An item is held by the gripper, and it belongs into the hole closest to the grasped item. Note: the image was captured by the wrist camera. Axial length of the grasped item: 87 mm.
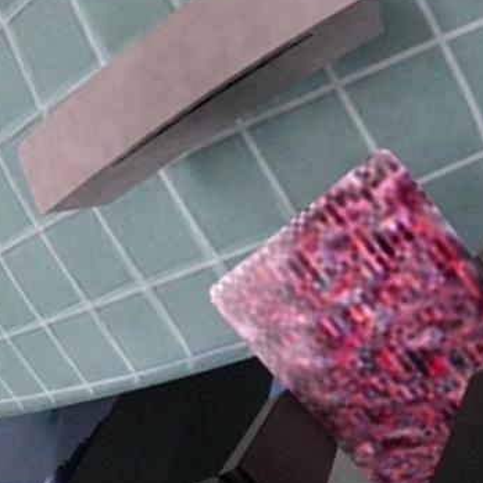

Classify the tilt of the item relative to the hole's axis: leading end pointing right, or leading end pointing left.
left

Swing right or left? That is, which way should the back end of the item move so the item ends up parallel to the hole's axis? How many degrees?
left, 12°

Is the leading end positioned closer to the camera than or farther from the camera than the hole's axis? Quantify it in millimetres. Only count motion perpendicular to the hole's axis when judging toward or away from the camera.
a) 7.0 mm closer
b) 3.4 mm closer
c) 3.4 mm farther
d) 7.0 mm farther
d

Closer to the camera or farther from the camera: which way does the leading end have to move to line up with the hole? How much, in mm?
closer, 7.0 mm

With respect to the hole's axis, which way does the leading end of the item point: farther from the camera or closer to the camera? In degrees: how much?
0°
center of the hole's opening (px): (202, 103)
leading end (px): (288, 223)
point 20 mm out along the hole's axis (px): (242, 182)
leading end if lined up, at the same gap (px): (268, 233)
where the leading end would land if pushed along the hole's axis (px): (225, 102)
